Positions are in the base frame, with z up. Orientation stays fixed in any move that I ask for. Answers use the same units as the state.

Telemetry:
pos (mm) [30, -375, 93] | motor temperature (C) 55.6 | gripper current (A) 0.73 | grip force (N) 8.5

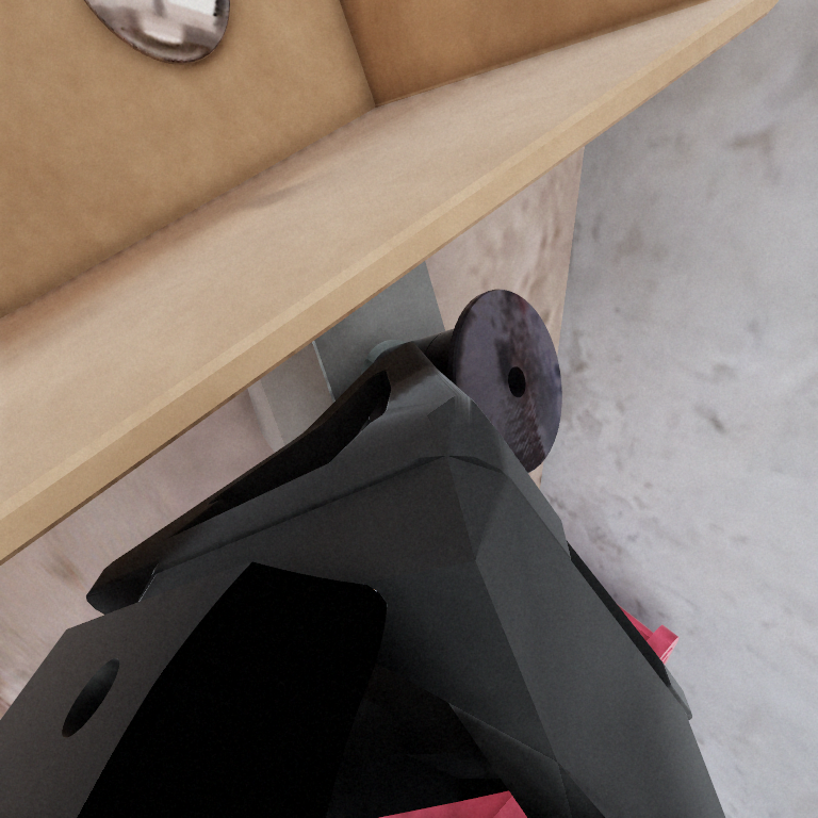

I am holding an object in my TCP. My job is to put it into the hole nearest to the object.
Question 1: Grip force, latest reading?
8.5 N
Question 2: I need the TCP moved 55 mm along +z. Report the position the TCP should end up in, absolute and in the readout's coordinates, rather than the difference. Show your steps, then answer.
Now at [30, -375, 93]
Move by [0, 0, 55]
x: 30 + 0 = 30
y: -375 + 0 = -375
z: 93 + 55 = 148
Answer: [30, -375, 148]
